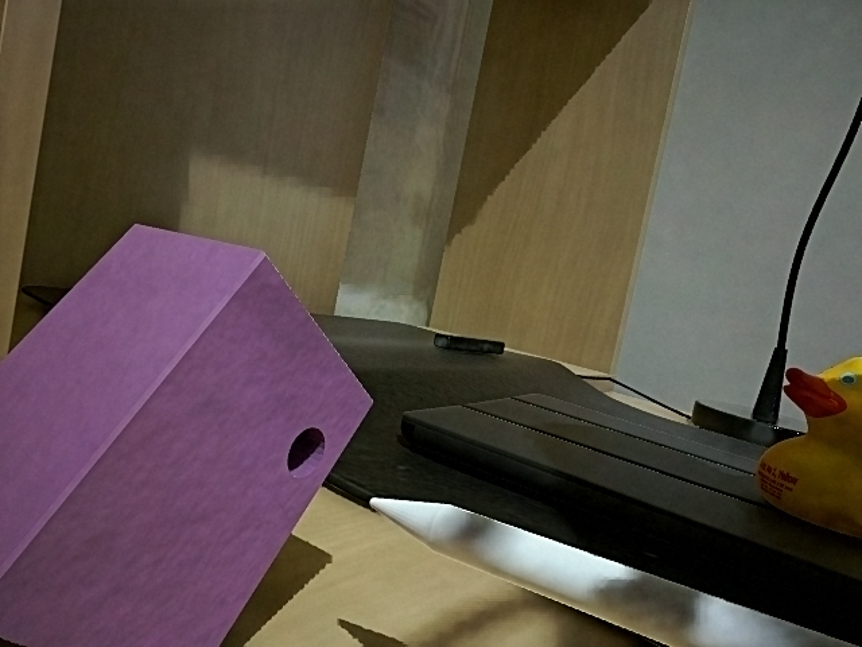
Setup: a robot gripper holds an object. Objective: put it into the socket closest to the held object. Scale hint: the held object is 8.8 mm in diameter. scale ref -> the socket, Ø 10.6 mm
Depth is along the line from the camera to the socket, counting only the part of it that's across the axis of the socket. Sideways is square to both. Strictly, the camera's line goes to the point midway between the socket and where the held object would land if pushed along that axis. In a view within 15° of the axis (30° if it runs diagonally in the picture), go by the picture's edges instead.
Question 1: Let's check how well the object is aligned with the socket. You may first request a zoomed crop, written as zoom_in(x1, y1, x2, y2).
zoom_in(230, 330, 510, 610)
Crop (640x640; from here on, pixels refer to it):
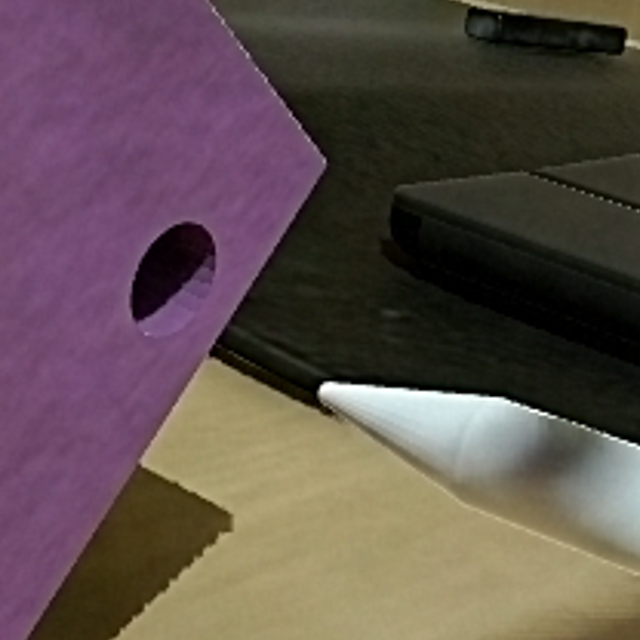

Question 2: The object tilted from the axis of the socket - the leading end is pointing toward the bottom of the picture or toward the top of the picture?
Down

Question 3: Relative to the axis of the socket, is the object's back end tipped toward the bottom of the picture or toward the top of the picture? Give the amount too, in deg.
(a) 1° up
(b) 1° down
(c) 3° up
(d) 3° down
c

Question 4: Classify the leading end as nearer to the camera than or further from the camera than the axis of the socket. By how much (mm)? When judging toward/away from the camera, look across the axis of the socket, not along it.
Further, 6 mm

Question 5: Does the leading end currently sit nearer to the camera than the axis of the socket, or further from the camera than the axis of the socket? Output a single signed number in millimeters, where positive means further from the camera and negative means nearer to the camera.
6

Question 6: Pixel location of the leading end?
(321, 391)

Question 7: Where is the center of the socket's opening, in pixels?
(174, 279)

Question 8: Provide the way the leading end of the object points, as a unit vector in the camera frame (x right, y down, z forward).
[-0.83, -0.14, 0.54]

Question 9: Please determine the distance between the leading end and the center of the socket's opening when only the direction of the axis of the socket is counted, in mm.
16 mm

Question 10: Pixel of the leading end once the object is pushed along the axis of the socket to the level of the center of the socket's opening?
(192, 331)

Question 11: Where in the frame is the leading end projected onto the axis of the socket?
(306, 337)

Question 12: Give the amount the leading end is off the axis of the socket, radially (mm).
7 mm
